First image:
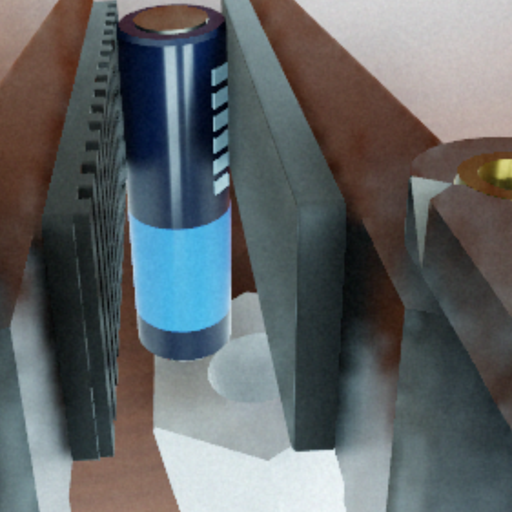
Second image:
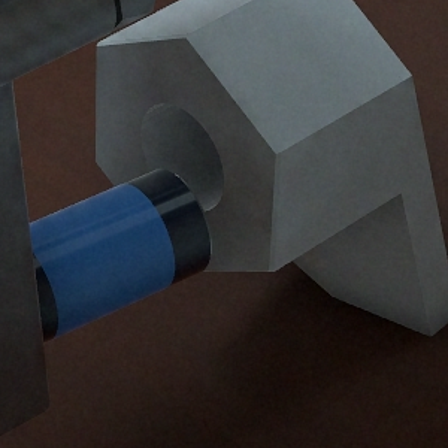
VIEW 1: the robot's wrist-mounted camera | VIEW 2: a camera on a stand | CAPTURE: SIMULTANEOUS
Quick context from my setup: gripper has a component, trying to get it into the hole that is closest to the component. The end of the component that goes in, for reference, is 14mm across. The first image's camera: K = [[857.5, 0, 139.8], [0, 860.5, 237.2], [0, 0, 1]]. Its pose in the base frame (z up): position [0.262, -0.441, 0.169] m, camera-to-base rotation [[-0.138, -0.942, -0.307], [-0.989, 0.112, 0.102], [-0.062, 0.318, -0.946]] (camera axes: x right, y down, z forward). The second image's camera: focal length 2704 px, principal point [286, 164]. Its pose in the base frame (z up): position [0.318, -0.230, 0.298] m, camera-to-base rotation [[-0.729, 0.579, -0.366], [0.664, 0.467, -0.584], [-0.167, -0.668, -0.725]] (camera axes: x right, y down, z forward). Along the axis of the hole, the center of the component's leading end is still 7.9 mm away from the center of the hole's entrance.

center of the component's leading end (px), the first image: [185, 340]
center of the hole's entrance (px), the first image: [256, 366]
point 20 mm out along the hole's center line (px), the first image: [234, 266]
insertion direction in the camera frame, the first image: [0.23, 0.80, 0.55]
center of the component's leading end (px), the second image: [191, 215]
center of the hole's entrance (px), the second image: [182, 157]
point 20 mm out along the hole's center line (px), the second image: [68, 222]
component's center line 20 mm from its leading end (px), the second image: [57, 274]
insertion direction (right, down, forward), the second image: [0.69, -0.40, 0.60]
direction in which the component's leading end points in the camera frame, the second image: [0.80, -0.35, 0.48]
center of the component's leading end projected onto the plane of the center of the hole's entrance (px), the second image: [235, 189]
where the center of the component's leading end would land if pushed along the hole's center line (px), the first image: [195, 377]
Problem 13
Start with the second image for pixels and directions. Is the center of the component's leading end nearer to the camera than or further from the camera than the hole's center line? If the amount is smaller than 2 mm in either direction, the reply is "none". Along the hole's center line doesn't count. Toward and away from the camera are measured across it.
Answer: nearer
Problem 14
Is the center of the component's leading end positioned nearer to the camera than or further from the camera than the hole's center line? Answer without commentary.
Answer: nearer
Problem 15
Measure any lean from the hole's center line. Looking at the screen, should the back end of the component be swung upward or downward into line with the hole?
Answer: downward
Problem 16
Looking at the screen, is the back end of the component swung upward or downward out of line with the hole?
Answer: upward
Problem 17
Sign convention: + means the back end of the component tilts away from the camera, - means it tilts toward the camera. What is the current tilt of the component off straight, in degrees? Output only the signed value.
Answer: +8
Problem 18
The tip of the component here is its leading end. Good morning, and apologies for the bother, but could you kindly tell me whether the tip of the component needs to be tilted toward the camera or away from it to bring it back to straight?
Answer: Away
